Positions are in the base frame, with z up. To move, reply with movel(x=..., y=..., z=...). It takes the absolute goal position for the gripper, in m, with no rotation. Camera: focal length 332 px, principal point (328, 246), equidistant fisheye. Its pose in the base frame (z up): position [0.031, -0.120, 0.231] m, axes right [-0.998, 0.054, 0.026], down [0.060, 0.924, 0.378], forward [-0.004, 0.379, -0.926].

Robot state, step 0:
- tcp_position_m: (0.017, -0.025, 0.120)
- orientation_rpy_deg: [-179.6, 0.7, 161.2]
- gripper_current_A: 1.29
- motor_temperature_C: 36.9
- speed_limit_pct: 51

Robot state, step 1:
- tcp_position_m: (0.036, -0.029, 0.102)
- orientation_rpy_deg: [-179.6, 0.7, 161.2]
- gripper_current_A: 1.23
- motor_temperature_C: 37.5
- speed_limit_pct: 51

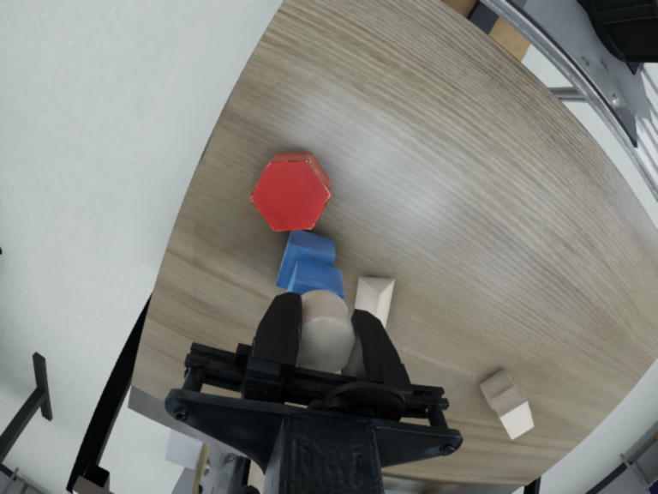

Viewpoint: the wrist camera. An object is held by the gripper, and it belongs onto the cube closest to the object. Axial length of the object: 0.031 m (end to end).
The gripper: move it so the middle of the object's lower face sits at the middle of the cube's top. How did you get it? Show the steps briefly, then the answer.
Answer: Now at (0.036, -0.029, 0.102)
Move by (0.004, 0.002, -0.008)
x: 0.036 + 0.004 = 0.040
y: -0.029 + 0.002 = -0.027
z: 0.102 - 0.008 = 0.094
=> movel(x=0.040, y=-0.027, z=0.094)
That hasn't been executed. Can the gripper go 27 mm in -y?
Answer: movel(x=0.036, y=-0.056, z=0.102)
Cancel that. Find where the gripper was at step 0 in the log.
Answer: (0.017, -0.025, 0.120)
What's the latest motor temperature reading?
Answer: 37.5 C
